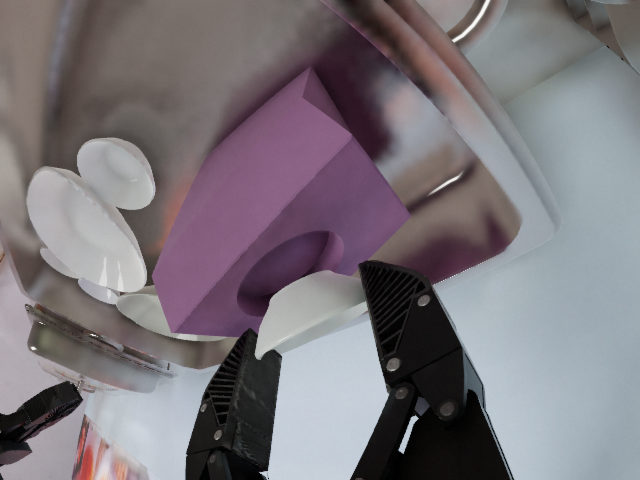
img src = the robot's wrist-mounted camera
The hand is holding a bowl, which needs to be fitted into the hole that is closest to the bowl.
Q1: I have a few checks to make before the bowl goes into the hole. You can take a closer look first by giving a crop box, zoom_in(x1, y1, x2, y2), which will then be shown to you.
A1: zoom_in(200, 190, 410, 400)
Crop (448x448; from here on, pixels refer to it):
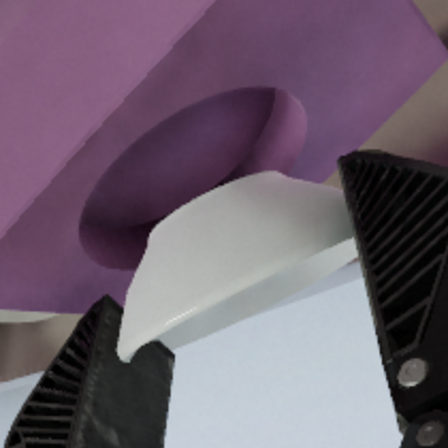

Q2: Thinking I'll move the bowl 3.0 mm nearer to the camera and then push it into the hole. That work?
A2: Not yet. Swing the bowl's tail end 8° to the right and 13° nearer to the camera, pivoting on its leading end. Then make that move, and slide it straight in.
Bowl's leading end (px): (216, 209)
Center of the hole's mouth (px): (199, 187)
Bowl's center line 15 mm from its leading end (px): (244, 264)
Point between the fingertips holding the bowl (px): (248, 249)
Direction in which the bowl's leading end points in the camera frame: [-0.45, -0.83, 0.33]
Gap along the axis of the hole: 6.0 mm
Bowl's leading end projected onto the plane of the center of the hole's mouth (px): (203, 191)
